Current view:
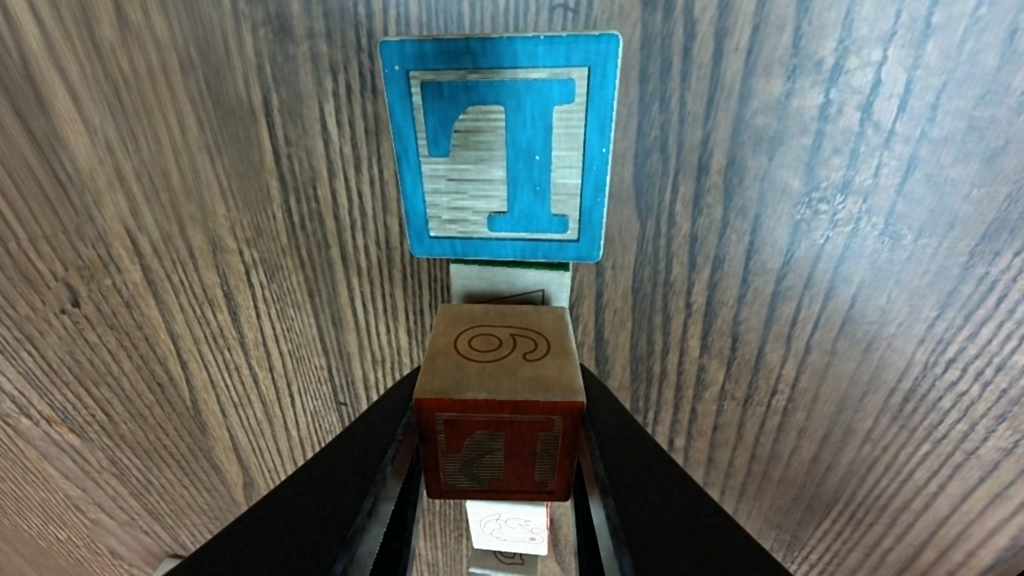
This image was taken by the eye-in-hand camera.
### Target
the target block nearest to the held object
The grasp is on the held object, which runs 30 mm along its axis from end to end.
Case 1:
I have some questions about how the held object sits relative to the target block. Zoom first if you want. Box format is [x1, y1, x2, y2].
[360, 210, 710, 560]
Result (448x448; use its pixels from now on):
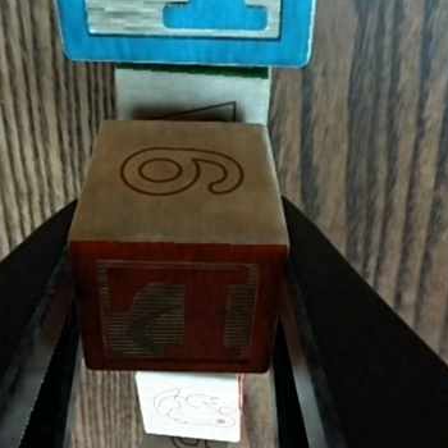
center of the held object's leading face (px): (183, 182)
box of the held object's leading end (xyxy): [100, 116, 267, 239]
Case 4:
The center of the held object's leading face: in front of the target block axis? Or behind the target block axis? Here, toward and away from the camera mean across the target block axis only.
behind
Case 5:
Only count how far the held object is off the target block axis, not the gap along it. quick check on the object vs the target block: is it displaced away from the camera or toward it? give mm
away from the camera, 5.4 mm
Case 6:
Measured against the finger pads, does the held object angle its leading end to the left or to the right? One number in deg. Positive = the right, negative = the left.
1
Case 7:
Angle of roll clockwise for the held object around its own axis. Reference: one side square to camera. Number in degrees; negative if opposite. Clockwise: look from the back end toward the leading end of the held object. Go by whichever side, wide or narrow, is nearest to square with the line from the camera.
-1
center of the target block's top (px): (189, 139)
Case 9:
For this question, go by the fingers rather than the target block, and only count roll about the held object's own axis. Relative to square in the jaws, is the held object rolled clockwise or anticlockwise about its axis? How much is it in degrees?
0 deg
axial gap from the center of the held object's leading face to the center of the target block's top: 7.0 mm
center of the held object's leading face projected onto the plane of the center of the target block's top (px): (187, 161)
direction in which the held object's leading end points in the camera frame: [0.01, -0.51, 0.86]
